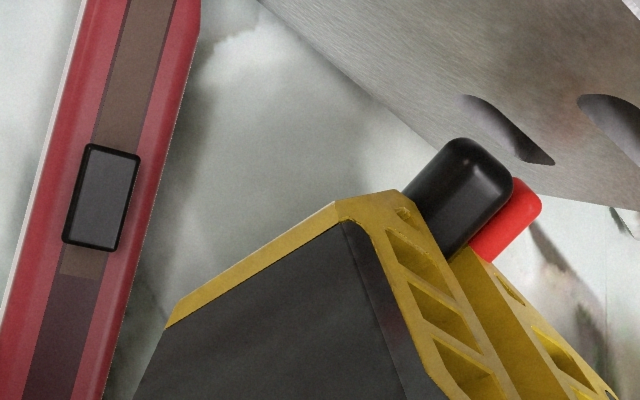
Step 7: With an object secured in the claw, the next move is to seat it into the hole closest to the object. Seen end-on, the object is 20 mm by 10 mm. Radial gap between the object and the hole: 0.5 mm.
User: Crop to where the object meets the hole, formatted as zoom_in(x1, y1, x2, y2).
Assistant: zoom_in(320, 40, 600, 320)
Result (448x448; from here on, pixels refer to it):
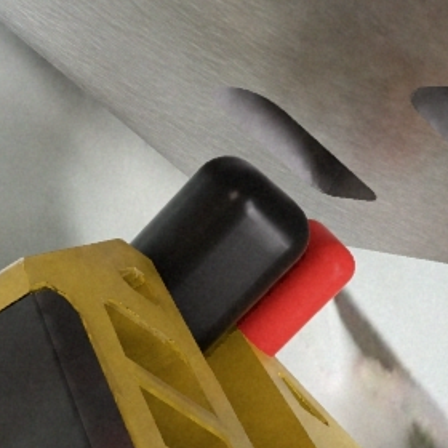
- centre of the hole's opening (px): (291, 144)
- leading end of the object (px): (296, 202)
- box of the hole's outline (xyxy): [212, 87, 375, 201]
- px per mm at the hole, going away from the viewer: 3.0
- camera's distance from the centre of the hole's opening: 13.5 cm
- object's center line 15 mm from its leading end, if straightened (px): (224, 321)
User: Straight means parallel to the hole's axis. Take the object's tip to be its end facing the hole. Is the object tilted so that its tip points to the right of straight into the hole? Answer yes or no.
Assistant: yes
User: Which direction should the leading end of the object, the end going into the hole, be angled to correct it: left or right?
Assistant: left
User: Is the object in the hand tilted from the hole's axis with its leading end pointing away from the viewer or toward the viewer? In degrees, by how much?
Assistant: toward, 19°
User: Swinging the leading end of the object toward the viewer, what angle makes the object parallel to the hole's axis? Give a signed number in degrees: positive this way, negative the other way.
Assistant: -19
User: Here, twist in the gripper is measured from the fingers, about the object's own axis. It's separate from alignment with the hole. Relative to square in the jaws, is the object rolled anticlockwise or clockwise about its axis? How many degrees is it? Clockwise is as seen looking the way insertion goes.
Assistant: anticlockwise, 5°
